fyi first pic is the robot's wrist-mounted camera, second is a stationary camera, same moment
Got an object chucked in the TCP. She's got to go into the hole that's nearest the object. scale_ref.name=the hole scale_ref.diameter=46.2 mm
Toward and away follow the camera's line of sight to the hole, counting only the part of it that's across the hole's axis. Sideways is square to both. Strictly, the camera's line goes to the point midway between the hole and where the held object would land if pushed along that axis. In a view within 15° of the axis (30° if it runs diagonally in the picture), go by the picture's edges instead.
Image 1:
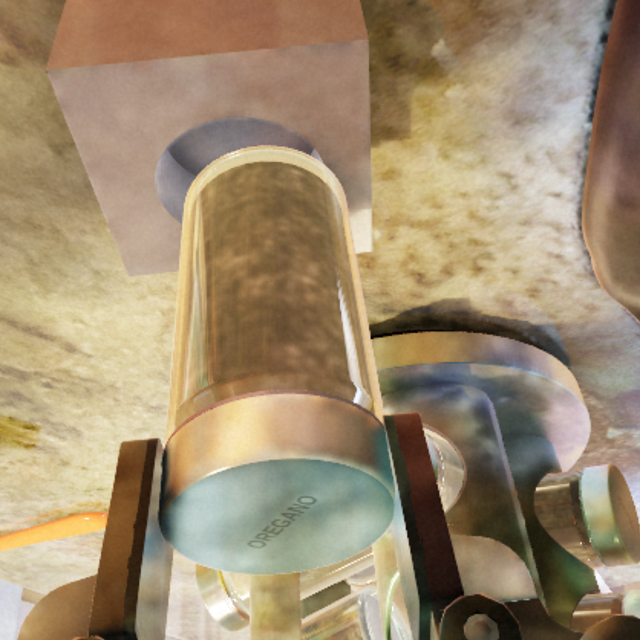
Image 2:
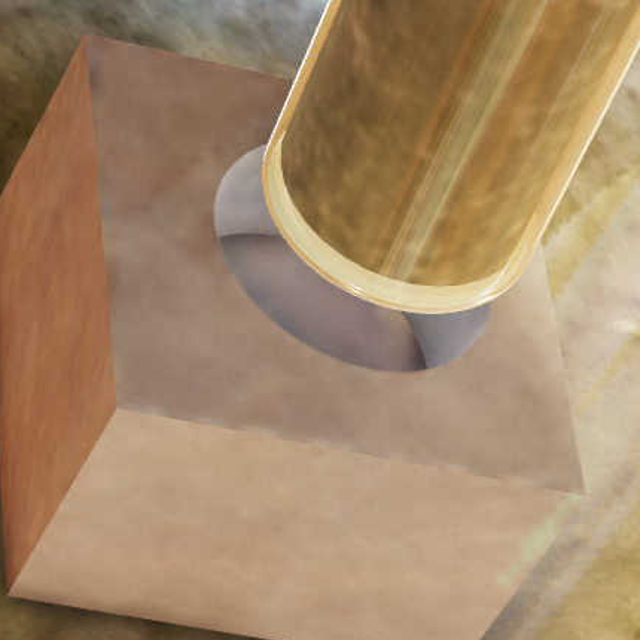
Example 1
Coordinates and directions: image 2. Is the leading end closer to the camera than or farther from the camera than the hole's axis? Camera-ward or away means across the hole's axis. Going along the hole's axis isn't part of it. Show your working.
Image 2: leading end at (393, 213), hole at (353, 252)
Image 1: leading end at (266, 207), hole at (241, 184)
Let g be the gap along the axis, d the offset away from image 2's camera, and s the offset to the right in image 2
s ≈ 1.9 mm
In image 2 it looks 8.3 mm out along the axis: 0.75 g + 0.67 d = 8.3
In image 1 it looks 6.5 mm across the axis (right is positive): 0.93 d - 0.37 s = 6.5
Solving: g = 4.1 mm, d = 7.7 mm
=> Farther

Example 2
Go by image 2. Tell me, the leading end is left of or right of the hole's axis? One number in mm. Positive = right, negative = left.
1.9

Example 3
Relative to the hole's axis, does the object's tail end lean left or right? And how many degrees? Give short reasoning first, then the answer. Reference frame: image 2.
Leading end at (393, 213)
30 mm back along its center line: (456, 80)
If it were straight, that would be at (474, 85)
The difference has a component of 18.4 px left
At about 6.72 px/mm, that's 18.4 / 6.72 = 2.7 mm
Its tail end leans asin(2.7 / 30) = 5° that way, so its leading end points right
=> 5 deg left
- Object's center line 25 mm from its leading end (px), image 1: (269, 270)
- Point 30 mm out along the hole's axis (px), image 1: (242, 267)
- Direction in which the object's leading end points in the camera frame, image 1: [-0.10, -0.66, 0.75]
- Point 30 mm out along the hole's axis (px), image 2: (434, 124)
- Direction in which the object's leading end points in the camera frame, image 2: [-0.29, 0.64, 0.71]
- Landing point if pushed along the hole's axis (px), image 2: (382, 231)
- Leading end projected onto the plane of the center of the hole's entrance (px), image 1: (265, 196)

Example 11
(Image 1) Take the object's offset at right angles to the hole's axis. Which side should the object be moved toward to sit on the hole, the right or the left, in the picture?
left
